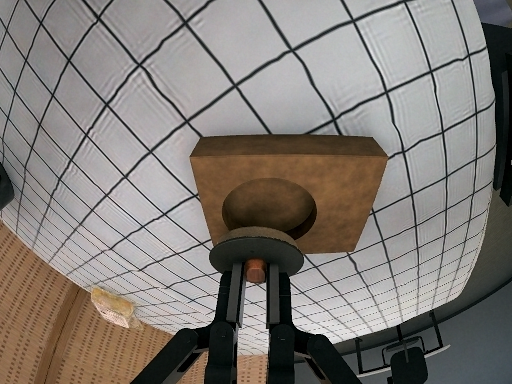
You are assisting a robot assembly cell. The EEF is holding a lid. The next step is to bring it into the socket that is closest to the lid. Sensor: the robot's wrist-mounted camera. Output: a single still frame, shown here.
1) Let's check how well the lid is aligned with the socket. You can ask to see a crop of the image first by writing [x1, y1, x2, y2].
[150, 150, 330, 330]
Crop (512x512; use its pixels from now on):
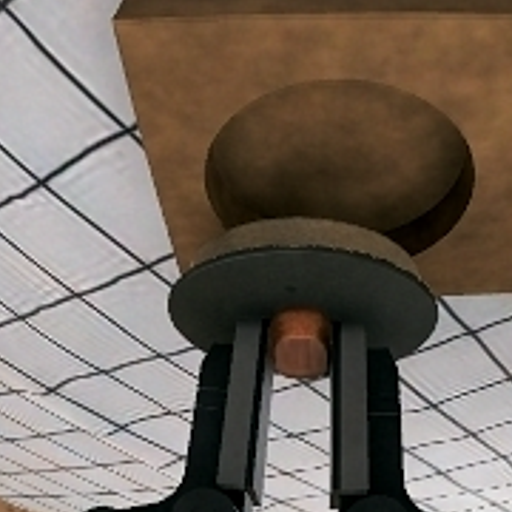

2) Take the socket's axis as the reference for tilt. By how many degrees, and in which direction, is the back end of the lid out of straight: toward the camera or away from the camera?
5°, away from the camera

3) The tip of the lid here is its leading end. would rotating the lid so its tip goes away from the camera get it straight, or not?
yes

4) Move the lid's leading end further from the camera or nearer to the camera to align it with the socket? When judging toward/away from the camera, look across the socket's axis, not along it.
nearer

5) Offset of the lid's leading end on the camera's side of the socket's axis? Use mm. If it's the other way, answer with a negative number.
-17.2

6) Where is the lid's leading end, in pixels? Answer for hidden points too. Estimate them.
(304, 283)

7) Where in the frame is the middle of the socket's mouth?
(339, 189)

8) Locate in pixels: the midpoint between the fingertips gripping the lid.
(300, 366)

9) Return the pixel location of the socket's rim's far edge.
(334, 272)

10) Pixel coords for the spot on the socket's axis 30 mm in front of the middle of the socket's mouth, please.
(338, 299)

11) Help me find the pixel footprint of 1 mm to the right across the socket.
4.4

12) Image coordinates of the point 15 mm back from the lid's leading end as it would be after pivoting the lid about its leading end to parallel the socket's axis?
(301, 338)

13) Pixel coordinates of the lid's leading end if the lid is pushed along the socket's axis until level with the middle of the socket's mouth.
(306, 237)
